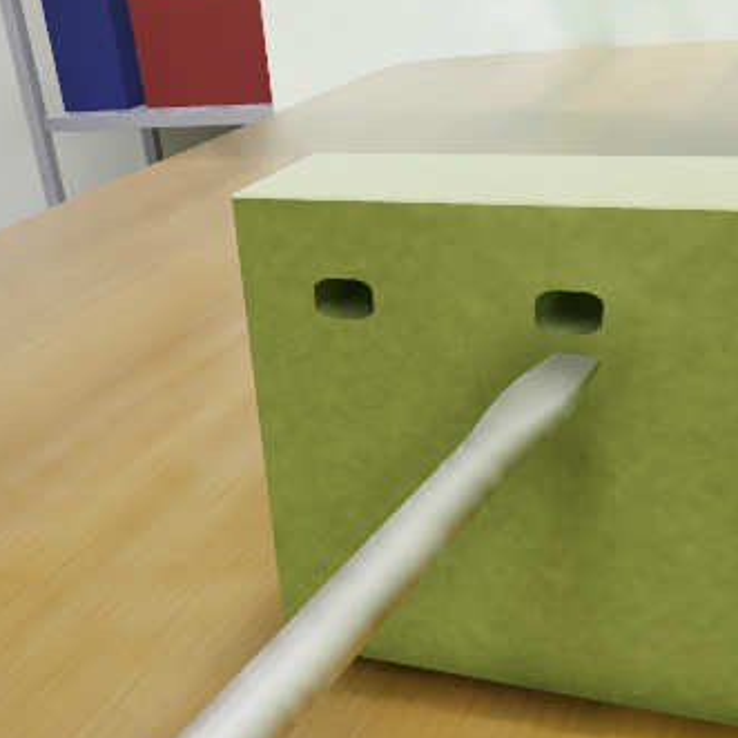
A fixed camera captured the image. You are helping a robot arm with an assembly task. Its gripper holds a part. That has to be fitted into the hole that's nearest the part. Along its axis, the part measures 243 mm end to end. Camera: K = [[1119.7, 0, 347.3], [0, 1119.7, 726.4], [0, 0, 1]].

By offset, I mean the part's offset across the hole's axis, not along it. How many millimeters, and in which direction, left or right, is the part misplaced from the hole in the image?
3 mm, right
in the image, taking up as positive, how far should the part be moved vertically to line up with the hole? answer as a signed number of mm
+3 mm
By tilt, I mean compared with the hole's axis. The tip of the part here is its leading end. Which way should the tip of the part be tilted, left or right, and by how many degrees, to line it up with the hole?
Left, 4 degrees
